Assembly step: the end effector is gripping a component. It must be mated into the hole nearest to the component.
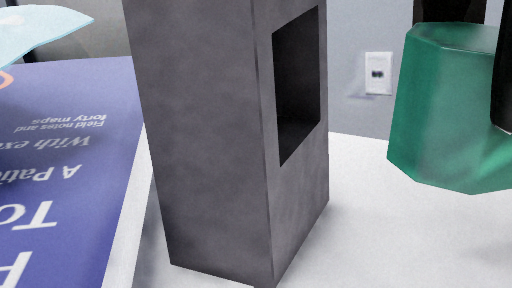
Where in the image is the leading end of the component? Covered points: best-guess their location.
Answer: [400, 92]
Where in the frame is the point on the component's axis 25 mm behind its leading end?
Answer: [486, 107]
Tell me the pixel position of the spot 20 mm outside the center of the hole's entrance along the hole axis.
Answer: [359, 87]
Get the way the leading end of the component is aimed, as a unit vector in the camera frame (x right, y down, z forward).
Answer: [-0.90, -0.22, 0.38]
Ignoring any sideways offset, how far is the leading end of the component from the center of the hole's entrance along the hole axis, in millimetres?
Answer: 32.2 mm
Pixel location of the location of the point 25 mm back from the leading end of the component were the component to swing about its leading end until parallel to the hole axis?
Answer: [488, 99]
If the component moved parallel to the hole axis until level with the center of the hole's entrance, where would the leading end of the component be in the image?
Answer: [302, 84]
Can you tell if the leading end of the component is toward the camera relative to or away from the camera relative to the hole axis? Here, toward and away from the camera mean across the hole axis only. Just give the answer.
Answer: away
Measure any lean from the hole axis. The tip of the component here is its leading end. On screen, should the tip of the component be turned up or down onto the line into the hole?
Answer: down
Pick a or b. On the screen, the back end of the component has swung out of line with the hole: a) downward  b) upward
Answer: a
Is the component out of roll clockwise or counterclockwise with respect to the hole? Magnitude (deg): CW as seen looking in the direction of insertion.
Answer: clockwise, 3°
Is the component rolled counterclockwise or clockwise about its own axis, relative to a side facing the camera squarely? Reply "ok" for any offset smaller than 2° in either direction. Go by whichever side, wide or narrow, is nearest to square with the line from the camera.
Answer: counterclockwise
